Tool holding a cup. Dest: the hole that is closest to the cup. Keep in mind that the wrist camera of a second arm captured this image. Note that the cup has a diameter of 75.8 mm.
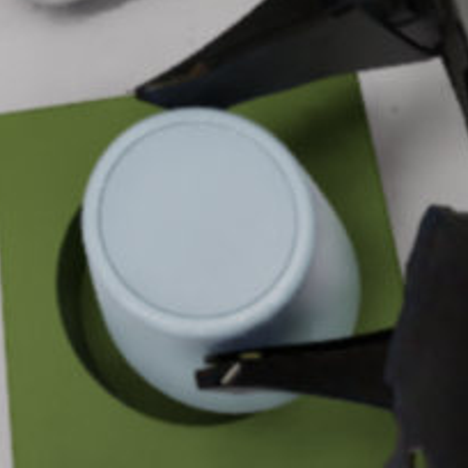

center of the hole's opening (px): (189, 281)
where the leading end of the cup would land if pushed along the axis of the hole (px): (224, 278)
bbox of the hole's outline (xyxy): [56, 150, 331, 426]
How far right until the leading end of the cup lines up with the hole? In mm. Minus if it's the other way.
-10.5
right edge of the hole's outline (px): (330, 272)
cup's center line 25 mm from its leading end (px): (216, 261)
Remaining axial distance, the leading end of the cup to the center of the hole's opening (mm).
Unclear when looking along the axis: about 0 to 15 mm. A side view would help.
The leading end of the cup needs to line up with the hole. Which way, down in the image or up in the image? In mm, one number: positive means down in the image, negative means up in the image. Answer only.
0.2
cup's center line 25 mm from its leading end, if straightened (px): (214, 261)
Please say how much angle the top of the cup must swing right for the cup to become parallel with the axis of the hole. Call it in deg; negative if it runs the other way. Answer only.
-1.2
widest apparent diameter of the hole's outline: 281 px
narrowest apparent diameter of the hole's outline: 270 px
